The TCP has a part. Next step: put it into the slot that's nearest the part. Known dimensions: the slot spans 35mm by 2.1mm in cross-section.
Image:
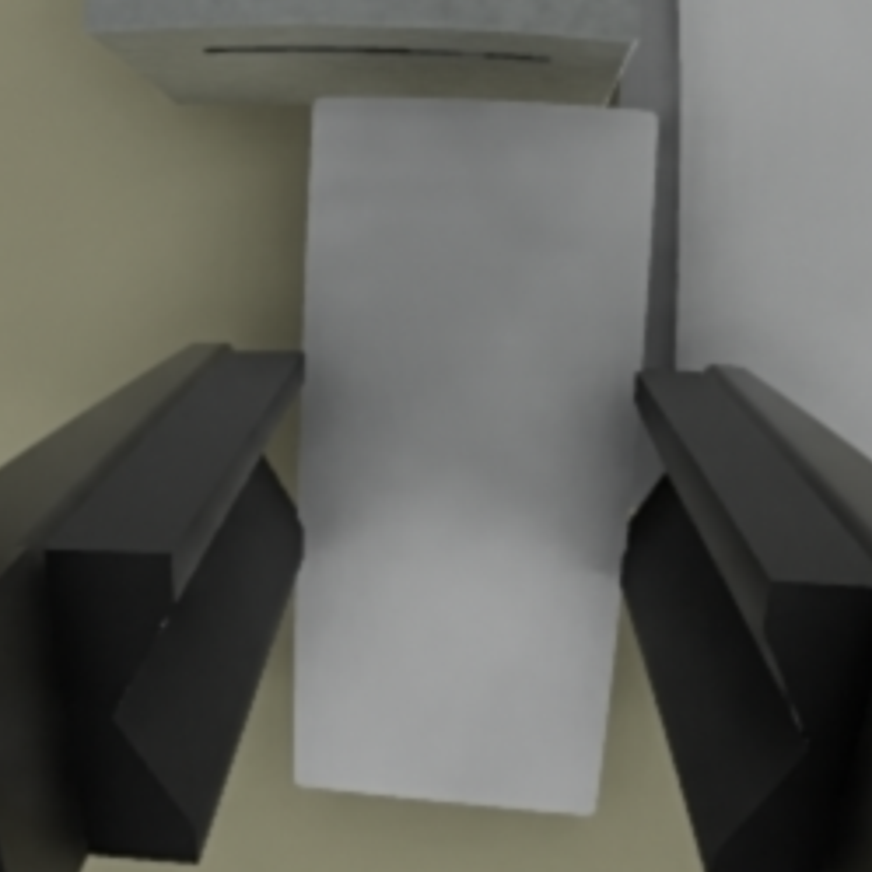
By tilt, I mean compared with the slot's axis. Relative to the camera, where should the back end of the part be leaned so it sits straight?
Toward the camera
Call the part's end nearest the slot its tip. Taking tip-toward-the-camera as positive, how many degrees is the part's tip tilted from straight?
3 degrees
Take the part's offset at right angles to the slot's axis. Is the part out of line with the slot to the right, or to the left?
right
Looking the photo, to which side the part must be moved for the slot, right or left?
Left
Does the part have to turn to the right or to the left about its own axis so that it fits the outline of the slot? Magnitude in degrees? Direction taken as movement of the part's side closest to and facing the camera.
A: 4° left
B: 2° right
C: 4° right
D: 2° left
C
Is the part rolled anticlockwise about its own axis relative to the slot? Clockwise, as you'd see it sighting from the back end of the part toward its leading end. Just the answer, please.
yes
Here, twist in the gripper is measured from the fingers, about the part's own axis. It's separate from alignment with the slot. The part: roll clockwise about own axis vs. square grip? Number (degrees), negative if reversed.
-6
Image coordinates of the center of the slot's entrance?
(374, 50)
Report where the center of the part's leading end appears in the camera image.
(484, 101)
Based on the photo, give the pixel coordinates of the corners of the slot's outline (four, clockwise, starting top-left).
(200, 47), (552, 57), (550, 62), (205, 53)
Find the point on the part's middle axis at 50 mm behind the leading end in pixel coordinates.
(456, 588)
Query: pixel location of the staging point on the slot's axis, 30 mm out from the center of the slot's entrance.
(355, 342)
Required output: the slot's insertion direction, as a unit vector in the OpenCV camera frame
[0.06, -0.96, -0.26]
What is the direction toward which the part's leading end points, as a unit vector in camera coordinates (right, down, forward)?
[0.05, -0.95, -0.31]
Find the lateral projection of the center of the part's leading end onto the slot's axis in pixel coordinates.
(371, 95)
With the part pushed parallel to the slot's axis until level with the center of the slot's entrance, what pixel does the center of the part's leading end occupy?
(487, 55)
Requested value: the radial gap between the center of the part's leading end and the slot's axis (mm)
11.1 mm
